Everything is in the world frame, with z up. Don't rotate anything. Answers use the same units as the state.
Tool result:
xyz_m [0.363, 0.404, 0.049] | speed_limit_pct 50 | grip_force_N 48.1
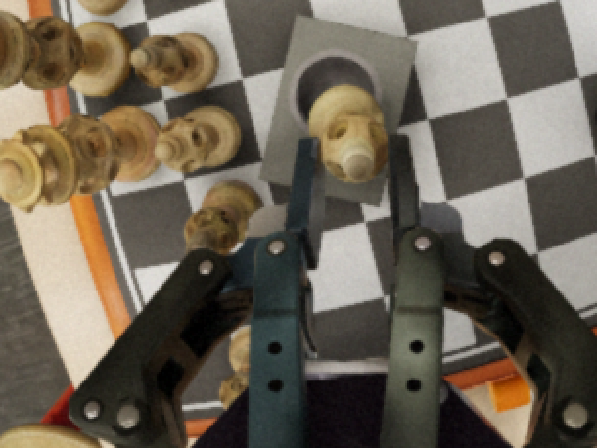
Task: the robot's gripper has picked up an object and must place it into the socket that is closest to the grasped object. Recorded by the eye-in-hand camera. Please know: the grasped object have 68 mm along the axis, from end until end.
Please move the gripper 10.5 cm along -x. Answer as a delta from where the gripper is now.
[-0.105, 0.000, 0.000]
